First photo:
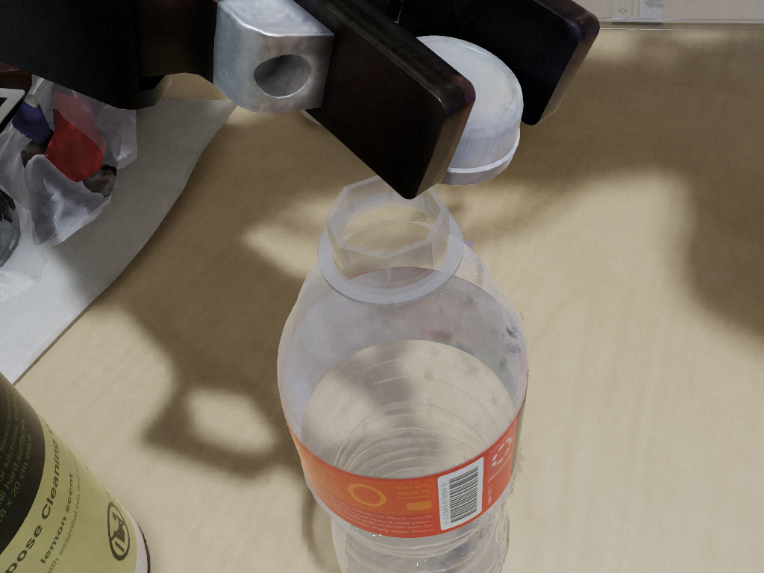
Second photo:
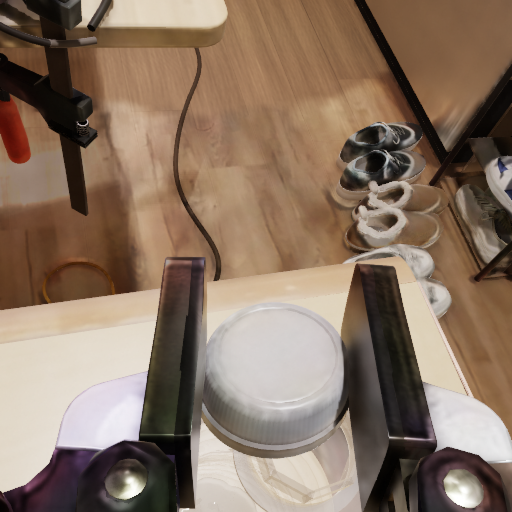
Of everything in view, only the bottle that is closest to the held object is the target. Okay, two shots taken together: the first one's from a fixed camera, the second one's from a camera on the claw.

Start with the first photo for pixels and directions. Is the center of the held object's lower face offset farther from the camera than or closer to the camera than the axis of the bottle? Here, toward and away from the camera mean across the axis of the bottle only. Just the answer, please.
Farther
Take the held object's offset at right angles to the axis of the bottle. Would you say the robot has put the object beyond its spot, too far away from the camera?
Yes
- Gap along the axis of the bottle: 15.5 mm
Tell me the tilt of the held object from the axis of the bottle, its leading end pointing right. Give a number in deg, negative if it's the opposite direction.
-15.6
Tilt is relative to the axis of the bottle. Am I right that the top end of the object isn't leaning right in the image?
No
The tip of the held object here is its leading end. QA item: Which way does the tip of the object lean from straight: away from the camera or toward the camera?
The tip leans 3.7° away from the camera.
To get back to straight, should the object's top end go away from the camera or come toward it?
Away
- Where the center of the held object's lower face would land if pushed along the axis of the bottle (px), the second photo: (257, 412)
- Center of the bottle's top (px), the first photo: (386, 212)
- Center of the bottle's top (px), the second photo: (312, 435)
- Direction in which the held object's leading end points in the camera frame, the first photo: [-0.18, 0.59, 0.79]
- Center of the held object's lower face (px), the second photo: (273, 388)
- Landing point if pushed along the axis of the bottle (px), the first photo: (441, 189)
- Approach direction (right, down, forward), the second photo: [-0.19, 0.53, 0.83]
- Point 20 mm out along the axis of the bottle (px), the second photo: (342, 406)
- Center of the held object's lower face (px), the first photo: (439, 127)
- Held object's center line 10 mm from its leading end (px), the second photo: (276, 356)
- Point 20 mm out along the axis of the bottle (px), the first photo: (376, 131)
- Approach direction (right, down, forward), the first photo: [0.09, 0.64, 0.76]
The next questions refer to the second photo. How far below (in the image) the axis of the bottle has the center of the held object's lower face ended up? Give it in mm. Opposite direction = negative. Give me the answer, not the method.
-4.3
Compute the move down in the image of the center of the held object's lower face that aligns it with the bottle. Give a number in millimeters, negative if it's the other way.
4.3
